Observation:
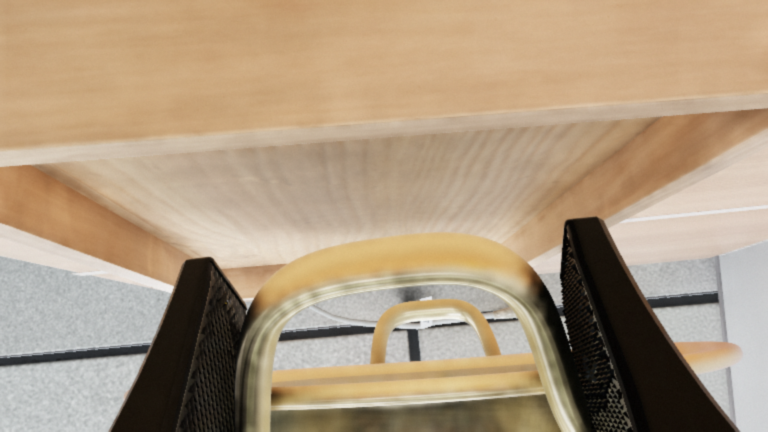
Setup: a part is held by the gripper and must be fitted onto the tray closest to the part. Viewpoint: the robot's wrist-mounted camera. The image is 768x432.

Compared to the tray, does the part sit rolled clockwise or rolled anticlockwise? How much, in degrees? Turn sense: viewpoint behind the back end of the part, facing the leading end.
7° anticlockwise

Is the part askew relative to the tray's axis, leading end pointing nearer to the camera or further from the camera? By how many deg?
1° nearer

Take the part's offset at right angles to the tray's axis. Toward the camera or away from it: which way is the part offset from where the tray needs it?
Toward

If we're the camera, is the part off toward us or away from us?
toward us

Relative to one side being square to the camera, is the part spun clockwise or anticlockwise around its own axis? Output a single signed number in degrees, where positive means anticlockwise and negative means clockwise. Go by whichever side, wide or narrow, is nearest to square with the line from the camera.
2

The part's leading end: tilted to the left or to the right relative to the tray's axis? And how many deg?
1° right
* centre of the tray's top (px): (360, 253)
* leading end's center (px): (417, 282)
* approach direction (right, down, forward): [-0.09, -0.98, 0.19]
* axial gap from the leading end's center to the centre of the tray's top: 11.9 mm
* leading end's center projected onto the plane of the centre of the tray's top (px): (414, 243)
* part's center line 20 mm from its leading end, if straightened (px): (424, 348)
